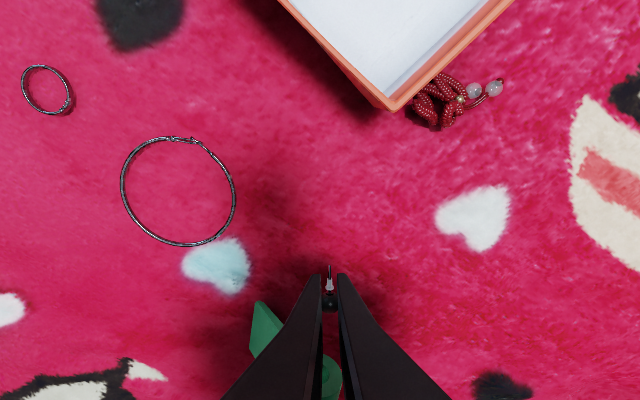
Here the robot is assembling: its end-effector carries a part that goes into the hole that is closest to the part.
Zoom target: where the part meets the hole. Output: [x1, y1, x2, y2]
[230, 220, 410, 400]
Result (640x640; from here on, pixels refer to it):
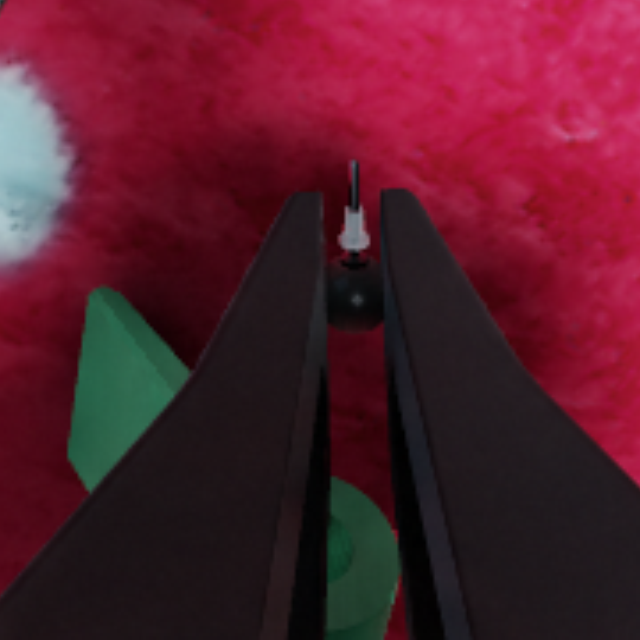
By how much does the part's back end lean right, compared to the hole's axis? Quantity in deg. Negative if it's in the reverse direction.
-11.3
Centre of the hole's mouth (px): x=309, y=543
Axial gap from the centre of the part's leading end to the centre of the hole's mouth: 28.1 mm
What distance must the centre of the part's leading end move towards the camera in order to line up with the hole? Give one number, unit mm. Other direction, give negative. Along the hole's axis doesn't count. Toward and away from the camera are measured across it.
0.2
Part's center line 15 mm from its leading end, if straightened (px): x=384, y=197
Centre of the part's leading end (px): x=354, y=326
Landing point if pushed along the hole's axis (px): x=305, y=541
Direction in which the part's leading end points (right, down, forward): [0.01, 0.97, 0.25]
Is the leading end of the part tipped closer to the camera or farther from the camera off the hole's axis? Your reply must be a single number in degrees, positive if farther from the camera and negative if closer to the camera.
-1.7
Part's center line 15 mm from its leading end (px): x=354, y=190
